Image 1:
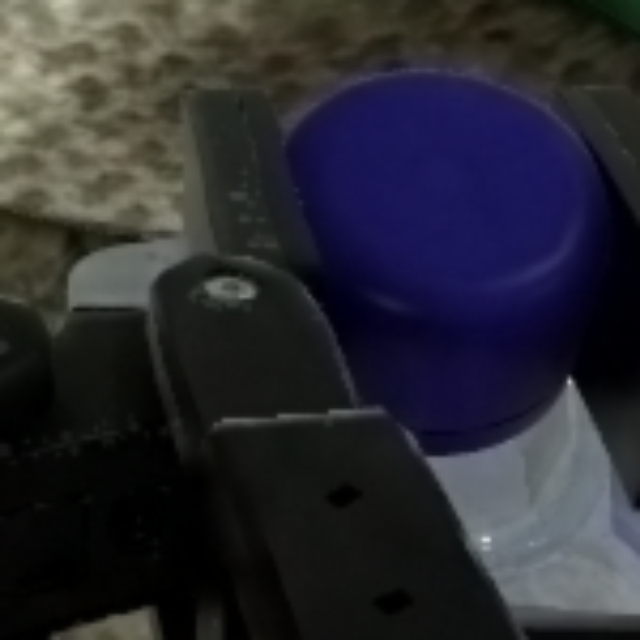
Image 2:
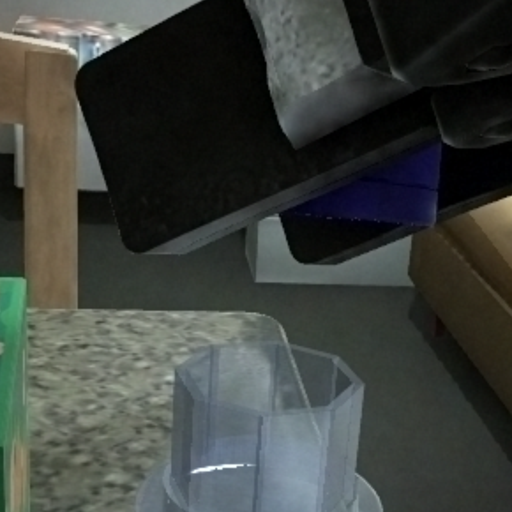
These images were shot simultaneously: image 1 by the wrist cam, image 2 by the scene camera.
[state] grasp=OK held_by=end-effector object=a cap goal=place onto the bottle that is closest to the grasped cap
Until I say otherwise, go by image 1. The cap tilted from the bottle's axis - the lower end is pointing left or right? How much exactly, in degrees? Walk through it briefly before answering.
Lower end at (413, 319)
20 mm back along its center line: (443, 181)
If it were straight, that would be at (388, 218)
The difference has a component of 62.4 px right
At about 12.07 px/mm, that's 62.4 / 12.07 = 5.2 mm
Its top leans asin(5.2 / 20) = 15° that way, so its lower end points left
Answer: 15 degrees left

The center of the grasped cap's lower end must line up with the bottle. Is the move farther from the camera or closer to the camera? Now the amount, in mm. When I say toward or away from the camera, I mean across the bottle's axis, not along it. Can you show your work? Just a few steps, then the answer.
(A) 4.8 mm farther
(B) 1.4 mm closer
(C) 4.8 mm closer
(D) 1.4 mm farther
Image 1: lower end at (413, 319), bottle at (446, 366)
Image 2: lower end at (310, 215), bottle at (271, 375)
Let g be the gap along the axis, d the offset away from image 1's camera, and s the offset to the right in image 1
s ≈ -2.0 mm
In image 1 it looks 4.7 mm out along the axis: 0.4 g + 0.92 d + 0.01 s = 4.7
In image 2 it looks 19.0 mm out along the axis: 0.91 g + 0.2 d + 0.37 s = 19.0
Solving: g = 22.7 mm, d = -4.8 mm
Answer: A

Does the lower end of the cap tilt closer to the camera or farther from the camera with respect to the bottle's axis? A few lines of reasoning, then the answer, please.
Lower end at (413, 319)
20 mm back along its center line: (443, 181)
If it were straight, that would be at (388, 218)
The difference has a component of 28.9 px farther from the camera
At about 10.51 px/mm, that's 28.9 / 10.51 = 2.7 mm
Its top leans asin(2.7 / 20) = 8° that way, so its lower end points closer to the camera
Answer: Closer

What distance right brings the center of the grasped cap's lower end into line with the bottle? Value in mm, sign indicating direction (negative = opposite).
2.0
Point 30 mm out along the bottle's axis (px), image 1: (416, 233)
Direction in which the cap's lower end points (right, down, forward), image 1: [0.02, 0.70, 0.72]
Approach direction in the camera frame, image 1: [0.26, 0.55, 0.79]
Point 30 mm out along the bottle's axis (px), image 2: (287, 143)
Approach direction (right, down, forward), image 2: [-0.12, 0.92, 0.38]
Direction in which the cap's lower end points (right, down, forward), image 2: [-0.09, 0.99, 0.10]
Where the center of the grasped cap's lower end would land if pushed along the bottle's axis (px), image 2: (296, 391)
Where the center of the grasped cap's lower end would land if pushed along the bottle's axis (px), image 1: (437, 412)

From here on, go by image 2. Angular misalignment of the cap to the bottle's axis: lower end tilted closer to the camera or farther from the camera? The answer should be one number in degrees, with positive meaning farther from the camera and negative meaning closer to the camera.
-17
